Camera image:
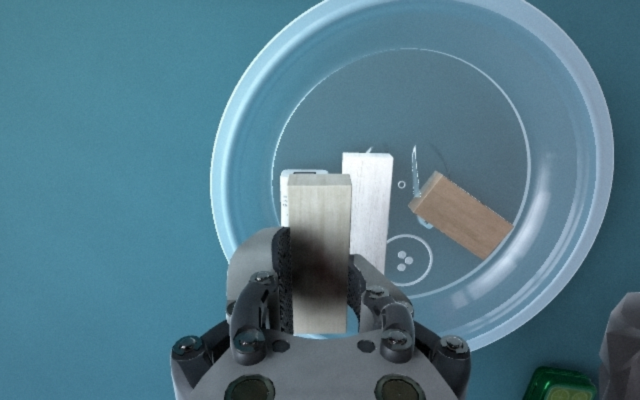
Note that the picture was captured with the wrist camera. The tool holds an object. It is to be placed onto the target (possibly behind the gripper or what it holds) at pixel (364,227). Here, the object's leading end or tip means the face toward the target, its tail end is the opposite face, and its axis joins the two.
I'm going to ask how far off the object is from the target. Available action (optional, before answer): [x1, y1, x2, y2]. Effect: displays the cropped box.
[180, 60, 520, 400]
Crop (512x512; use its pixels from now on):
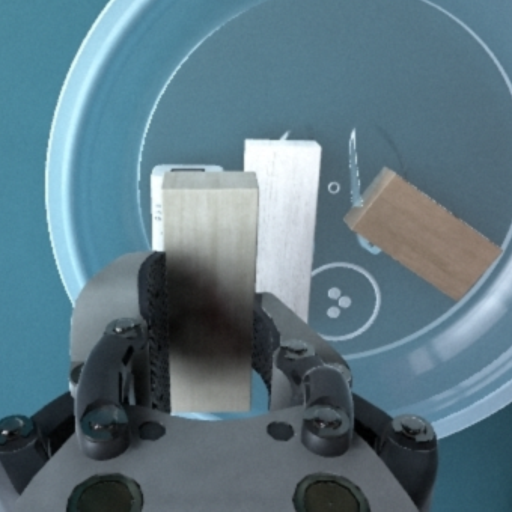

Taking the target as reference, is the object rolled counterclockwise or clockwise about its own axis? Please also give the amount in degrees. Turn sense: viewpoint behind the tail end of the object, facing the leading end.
counterclockwise, 1°

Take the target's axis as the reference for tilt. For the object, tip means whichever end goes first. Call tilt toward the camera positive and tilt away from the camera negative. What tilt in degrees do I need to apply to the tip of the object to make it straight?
-9°

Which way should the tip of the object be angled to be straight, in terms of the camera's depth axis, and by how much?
Away from the camera, 9°

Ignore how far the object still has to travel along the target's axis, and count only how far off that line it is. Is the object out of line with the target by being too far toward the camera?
Yes

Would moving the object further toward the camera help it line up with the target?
No

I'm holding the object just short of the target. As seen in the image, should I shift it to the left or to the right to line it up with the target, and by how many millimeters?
To the right, 28.3 mm

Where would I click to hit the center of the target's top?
[278, 252]

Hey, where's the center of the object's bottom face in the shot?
[209, 288]

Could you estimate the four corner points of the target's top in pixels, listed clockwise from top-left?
[246, 144], [323, 146], [306, 348], [238, 346]

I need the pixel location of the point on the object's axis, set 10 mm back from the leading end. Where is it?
[210, 304]

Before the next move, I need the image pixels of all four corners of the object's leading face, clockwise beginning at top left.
[163, 171], [255, 170], [248, 384], [172, 385]

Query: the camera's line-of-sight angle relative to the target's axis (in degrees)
22°

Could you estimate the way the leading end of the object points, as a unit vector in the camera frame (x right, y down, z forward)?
[-0.01, -0.44, 0.90]

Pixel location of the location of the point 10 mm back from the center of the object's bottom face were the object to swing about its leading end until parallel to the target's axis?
[209, 300]

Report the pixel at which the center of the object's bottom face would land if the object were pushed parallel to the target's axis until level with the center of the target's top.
[209, 249]

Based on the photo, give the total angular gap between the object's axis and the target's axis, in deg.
9°
